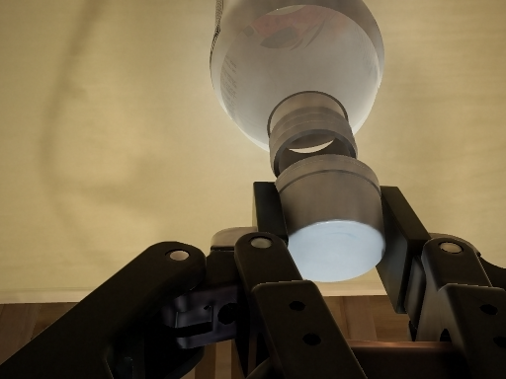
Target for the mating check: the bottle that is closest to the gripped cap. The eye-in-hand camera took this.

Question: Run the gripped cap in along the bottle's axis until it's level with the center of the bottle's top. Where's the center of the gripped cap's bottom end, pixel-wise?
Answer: [323, 185]

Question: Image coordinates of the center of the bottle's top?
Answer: [314, 164]

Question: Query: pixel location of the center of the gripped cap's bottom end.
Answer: [324, 192]

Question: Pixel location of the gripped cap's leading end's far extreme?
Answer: [331, 225]

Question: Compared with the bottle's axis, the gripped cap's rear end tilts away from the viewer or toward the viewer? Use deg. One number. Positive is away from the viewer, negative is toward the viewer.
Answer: 7

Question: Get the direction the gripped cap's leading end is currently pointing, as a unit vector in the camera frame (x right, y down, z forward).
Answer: [-0.01, -0.73, 0.68]

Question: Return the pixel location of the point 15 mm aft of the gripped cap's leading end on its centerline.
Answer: [329, 230]

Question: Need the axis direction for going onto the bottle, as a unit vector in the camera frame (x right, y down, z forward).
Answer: [-0.02, -0.63, 0.78]

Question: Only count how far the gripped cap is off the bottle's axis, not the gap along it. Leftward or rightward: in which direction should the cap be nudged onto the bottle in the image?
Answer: Leftward

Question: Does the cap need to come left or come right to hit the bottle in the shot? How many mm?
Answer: Left, 1.3 mm

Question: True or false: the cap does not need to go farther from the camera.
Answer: True

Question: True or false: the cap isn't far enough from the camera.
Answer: False

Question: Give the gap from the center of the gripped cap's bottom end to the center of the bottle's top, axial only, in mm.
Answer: 3.5

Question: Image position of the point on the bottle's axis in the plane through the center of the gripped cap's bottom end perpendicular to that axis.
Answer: [316, 171]
